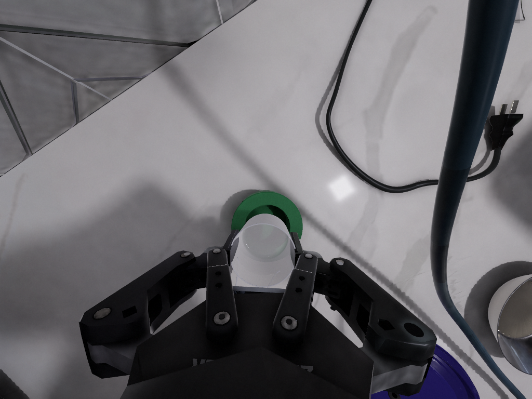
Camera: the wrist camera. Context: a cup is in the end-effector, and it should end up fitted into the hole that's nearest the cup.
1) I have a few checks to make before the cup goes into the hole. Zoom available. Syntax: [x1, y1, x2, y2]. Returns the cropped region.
[230, 160, 340, 270]
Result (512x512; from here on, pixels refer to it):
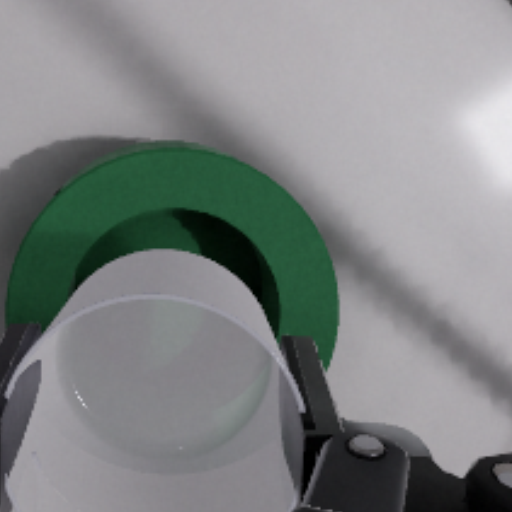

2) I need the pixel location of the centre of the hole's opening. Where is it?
x=173, y=314

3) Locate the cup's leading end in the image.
x=163, y=352

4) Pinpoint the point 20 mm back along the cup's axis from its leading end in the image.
x=159, y=385

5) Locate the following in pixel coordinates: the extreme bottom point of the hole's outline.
x=173, y=418

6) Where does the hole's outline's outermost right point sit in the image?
x=280, y=313

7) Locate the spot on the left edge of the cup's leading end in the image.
x=59, y=351

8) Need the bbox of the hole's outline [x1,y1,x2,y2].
[65, 208, 280, 418]

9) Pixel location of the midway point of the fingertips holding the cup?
x=160, y=373

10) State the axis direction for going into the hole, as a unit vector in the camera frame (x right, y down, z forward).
[-0.04, -0.09, 1.00]

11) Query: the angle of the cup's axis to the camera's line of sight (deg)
17

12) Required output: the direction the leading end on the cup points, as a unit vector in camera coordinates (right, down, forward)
[0.03, -0.12, 0.99]

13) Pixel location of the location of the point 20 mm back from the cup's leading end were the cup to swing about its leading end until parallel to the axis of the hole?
x=167, y=381

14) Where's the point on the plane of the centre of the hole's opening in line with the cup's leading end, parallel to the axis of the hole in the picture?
x=161, y=335

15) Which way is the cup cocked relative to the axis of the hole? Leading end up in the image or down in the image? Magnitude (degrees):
2 degrees up

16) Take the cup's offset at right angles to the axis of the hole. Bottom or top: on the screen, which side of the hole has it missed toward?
bottom

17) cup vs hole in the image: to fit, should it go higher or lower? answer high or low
high

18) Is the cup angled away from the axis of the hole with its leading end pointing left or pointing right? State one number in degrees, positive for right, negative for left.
4
